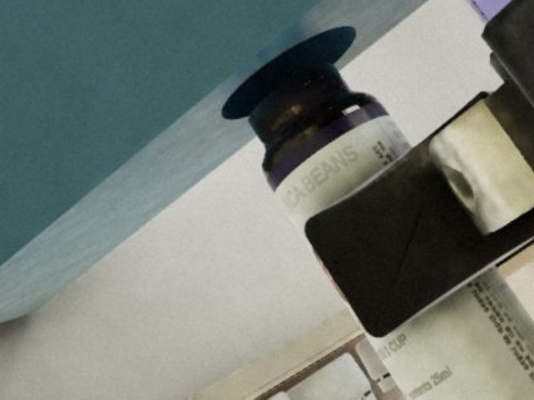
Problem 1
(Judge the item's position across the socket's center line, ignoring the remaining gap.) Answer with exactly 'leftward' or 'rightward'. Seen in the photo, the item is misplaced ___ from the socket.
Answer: leftward
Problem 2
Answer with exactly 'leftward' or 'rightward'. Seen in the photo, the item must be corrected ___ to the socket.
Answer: rightward
